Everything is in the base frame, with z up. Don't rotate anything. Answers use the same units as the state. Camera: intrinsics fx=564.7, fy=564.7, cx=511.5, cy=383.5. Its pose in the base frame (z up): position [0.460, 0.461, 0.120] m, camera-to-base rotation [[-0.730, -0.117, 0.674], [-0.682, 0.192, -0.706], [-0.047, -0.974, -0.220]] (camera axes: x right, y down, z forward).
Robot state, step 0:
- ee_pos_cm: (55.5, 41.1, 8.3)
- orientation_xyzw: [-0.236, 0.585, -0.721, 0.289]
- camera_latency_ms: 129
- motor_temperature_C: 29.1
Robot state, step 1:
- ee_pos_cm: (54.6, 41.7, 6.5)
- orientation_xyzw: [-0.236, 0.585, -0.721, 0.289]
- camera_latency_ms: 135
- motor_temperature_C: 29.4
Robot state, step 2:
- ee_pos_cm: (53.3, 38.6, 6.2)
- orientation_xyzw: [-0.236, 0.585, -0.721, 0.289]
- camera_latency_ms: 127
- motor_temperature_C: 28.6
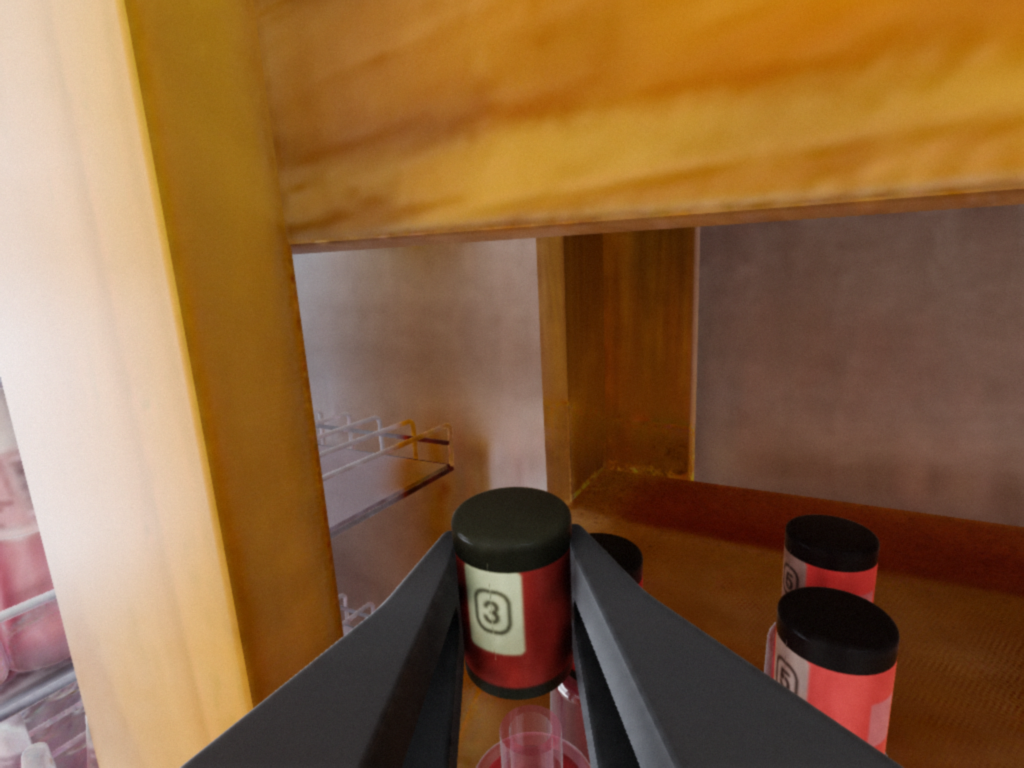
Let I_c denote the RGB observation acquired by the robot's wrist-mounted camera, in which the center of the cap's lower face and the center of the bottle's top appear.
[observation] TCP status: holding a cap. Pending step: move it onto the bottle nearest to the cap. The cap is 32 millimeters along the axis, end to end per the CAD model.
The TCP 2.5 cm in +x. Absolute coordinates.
(55.8, 38.6, 6.2)

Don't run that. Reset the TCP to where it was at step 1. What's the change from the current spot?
(1.3, 3.1, 0.3)

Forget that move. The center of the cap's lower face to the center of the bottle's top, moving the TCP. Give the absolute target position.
(53.3, 38.4, 4.3)
